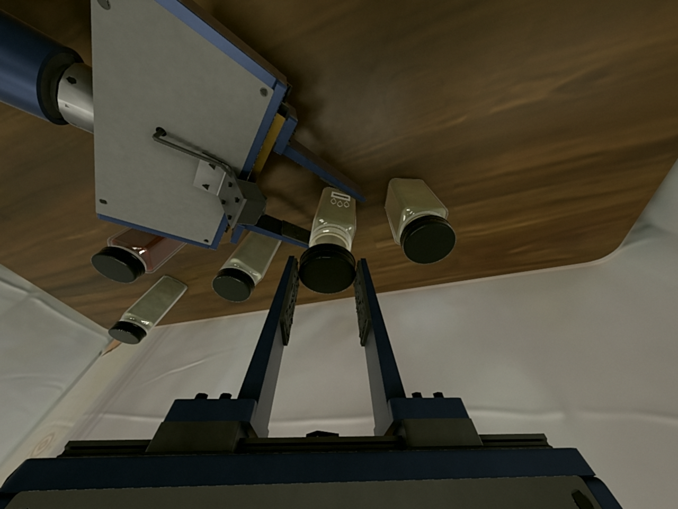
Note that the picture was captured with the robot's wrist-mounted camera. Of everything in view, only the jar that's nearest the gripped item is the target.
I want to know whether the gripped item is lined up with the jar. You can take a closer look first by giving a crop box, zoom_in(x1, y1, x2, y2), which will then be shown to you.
zoom_in(280, 190, 400, 310)
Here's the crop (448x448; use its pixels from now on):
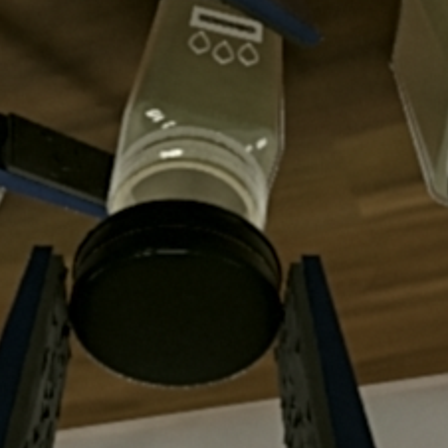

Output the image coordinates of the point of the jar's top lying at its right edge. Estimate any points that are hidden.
[259, 237]

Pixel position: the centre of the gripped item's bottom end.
[177, 277]

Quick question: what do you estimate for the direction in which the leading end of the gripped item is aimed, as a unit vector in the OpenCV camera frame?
[0.00, -0.67, 0.74]

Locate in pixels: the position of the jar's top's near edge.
[194, 161]

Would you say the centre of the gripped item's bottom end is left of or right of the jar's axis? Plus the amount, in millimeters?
0 mm

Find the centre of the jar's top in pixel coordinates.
[184, 225]

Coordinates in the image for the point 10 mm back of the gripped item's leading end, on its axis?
[175, 314]

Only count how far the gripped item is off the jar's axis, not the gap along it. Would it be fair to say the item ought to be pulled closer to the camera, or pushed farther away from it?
pushed

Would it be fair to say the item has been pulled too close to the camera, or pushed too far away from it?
pulled

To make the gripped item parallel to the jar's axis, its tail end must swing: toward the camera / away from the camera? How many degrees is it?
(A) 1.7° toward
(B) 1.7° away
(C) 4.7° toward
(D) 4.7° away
C

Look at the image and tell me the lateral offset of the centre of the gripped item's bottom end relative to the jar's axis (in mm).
9 mm
